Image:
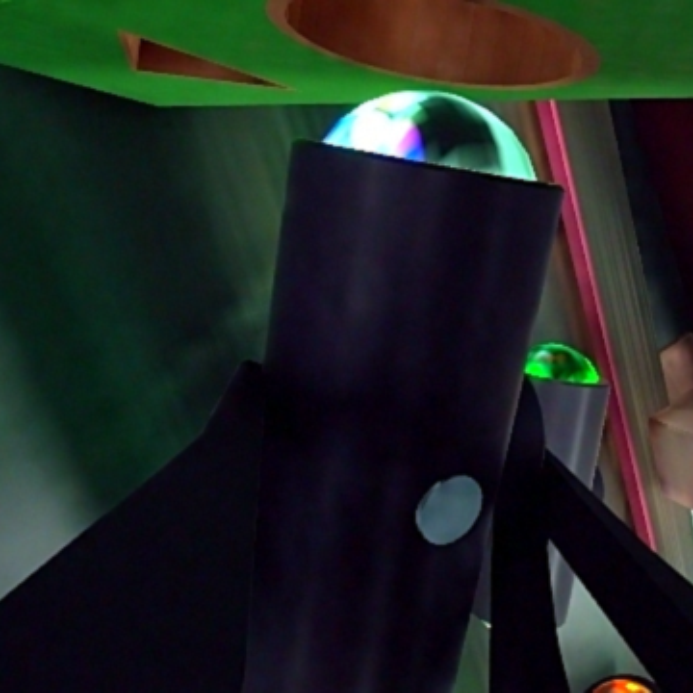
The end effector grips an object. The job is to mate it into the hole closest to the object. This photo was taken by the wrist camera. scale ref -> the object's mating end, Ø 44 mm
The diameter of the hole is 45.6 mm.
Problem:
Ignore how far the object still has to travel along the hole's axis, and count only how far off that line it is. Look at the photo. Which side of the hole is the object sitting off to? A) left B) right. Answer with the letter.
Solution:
B
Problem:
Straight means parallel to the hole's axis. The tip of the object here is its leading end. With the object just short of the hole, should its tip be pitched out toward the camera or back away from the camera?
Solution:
Back away from the camera
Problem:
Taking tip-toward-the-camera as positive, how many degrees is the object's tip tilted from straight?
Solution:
7.3 degrees
